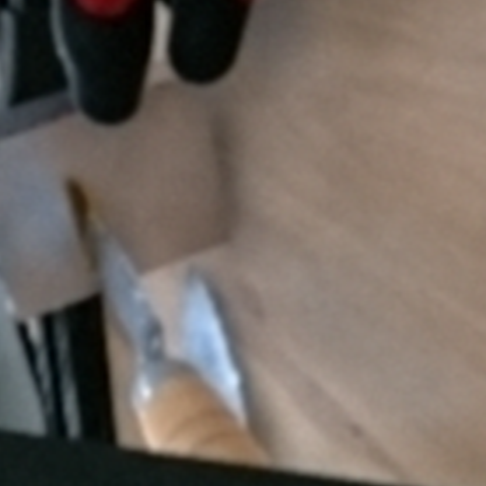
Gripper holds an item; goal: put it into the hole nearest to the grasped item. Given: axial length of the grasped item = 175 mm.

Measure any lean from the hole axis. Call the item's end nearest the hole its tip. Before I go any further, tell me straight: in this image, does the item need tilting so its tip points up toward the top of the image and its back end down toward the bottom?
No
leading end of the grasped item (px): (87, 225)
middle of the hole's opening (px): (91, 223)
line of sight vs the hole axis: 27 degrees
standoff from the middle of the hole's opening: 2.0 mm
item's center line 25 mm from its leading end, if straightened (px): (118, 260)
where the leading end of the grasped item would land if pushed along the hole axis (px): (85, 223)
